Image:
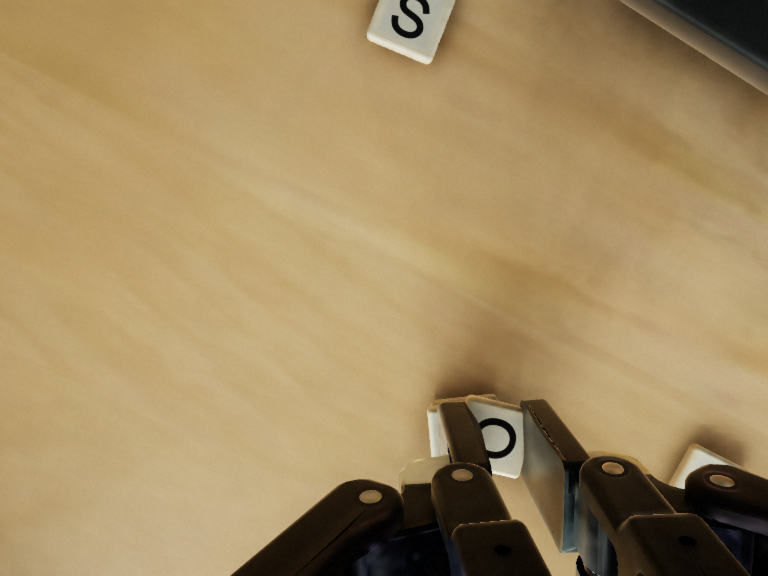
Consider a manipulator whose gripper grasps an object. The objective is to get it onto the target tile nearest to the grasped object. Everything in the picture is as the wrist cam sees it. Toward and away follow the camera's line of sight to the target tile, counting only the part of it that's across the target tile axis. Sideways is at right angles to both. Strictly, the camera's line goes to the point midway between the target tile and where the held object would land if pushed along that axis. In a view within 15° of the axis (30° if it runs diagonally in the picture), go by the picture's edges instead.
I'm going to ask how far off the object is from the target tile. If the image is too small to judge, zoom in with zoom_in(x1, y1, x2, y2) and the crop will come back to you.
zoom_in(430, 310, 640, 520)
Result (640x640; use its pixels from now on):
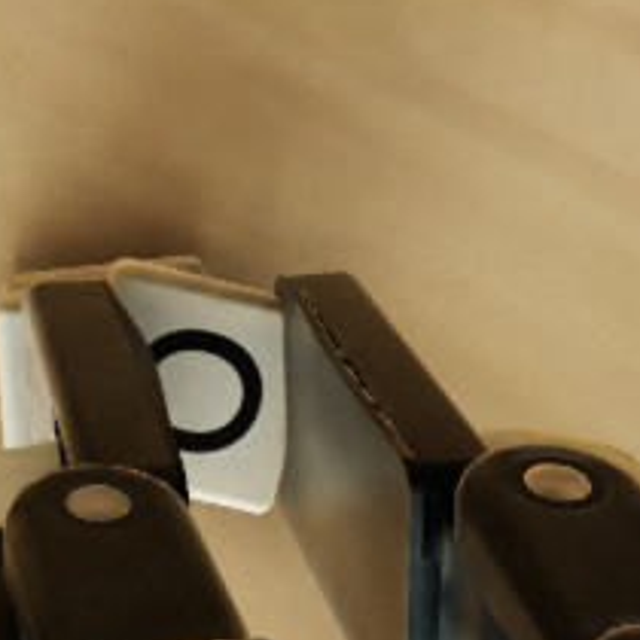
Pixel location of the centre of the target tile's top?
[107, 395]
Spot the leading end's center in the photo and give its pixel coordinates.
[186, 377]
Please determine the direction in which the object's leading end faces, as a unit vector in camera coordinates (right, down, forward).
[-0.03, -0.06, 1.00]
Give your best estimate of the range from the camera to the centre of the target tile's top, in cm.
17.6 cm
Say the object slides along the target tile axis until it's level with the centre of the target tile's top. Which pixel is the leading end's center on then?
[181, 370]
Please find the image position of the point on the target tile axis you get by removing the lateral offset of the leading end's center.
[111, 402]
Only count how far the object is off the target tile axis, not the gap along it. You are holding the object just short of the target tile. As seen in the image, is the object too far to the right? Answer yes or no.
Yes
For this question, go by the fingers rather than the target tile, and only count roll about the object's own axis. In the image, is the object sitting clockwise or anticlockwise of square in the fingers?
clockwise
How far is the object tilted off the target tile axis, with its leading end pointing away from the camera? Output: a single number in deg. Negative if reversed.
+1.5
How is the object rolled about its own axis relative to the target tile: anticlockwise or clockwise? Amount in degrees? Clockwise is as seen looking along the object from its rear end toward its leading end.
Clockwise, 19.8°
